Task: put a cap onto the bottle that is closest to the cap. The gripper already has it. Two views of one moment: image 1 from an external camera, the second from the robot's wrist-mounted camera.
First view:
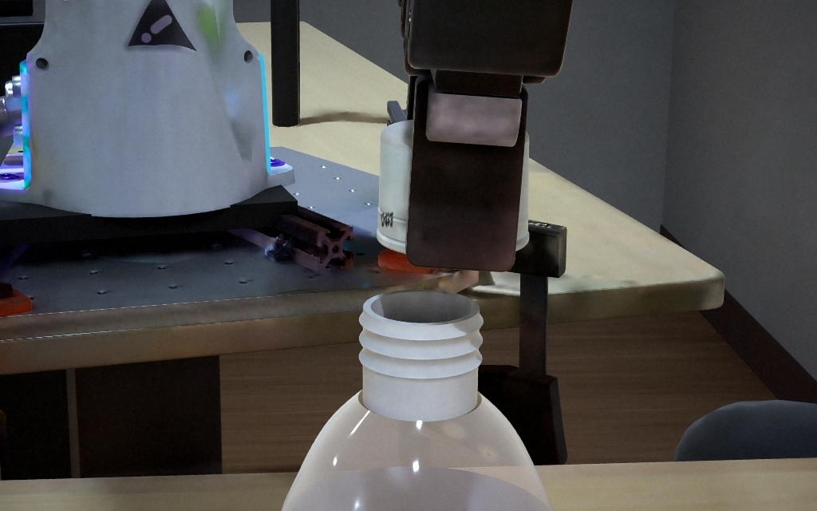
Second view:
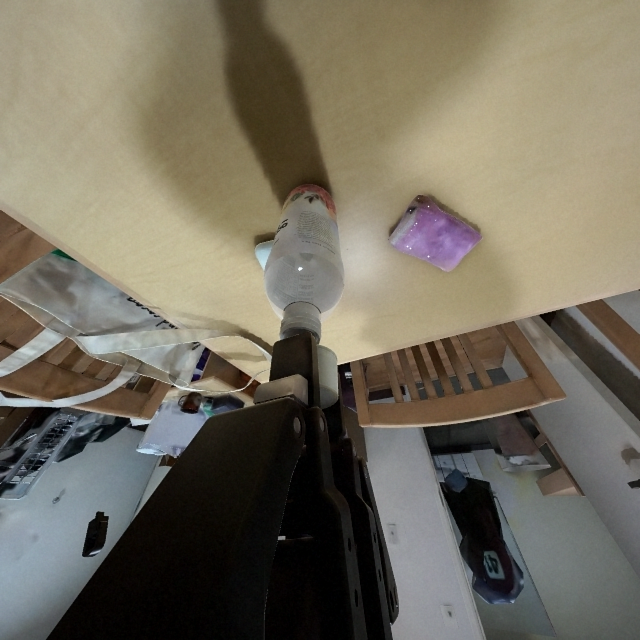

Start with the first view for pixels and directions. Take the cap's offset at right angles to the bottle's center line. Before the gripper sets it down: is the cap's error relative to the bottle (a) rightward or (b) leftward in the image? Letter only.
a
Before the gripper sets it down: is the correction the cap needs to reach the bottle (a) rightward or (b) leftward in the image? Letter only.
b
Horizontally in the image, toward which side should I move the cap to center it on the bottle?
The left.
